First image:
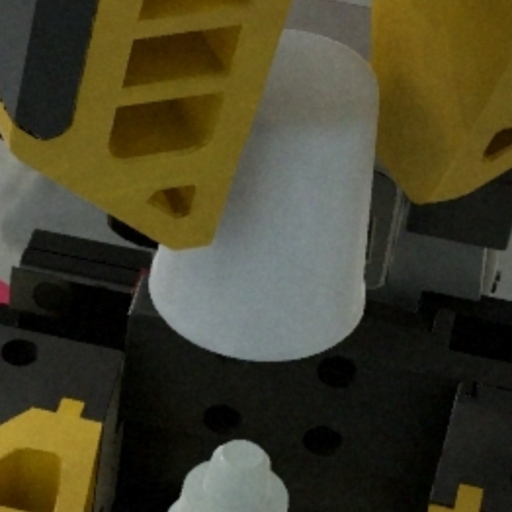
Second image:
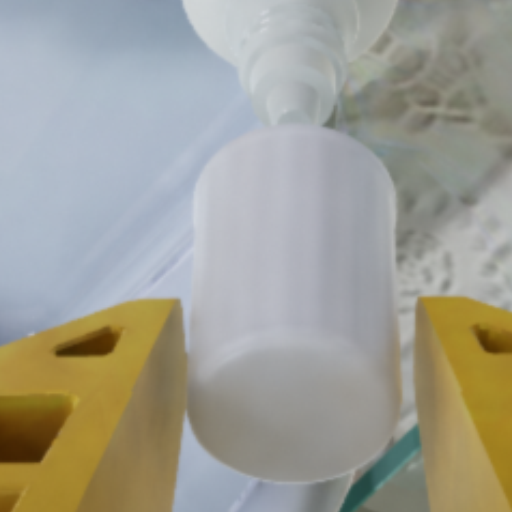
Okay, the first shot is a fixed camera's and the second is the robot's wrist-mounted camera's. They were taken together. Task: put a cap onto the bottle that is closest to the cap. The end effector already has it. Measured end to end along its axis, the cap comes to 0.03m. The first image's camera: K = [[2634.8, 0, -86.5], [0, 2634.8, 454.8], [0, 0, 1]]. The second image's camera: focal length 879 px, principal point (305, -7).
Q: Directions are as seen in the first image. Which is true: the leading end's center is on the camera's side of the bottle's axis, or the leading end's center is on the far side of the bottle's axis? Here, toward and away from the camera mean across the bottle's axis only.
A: Far side
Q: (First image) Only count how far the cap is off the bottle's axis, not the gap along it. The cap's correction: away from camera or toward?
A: Toward the camera.
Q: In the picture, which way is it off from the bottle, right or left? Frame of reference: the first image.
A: left
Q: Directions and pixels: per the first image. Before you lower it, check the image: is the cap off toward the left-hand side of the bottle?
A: Yes
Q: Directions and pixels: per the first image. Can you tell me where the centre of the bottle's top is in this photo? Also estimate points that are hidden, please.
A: (242, 453)
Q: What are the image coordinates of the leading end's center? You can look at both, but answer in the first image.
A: (255, 294)
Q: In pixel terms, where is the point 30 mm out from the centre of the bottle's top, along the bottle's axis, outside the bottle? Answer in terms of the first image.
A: (273, 255)
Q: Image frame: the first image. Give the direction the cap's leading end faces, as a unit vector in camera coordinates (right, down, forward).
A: [-0.03, 0.74, 0.67]
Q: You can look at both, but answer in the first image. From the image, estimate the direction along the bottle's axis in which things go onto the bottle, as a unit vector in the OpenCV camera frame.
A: [-0.03, 0.74, 0.67]
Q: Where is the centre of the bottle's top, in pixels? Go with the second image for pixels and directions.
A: (294, 124)
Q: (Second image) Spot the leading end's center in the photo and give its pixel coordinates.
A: (294, 205)
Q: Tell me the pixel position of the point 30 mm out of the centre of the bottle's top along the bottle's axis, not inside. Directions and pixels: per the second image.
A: (295, 269)
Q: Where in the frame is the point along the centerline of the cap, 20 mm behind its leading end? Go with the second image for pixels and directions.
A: (294, 331)
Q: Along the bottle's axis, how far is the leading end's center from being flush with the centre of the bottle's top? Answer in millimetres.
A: 22.1 mm
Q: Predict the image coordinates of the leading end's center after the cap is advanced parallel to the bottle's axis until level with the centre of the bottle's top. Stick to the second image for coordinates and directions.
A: (294, 107)
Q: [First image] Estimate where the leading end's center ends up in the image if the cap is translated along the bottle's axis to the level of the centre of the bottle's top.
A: (234, 437)
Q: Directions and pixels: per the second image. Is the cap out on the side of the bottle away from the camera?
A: No
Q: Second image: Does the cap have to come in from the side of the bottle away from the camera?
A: No
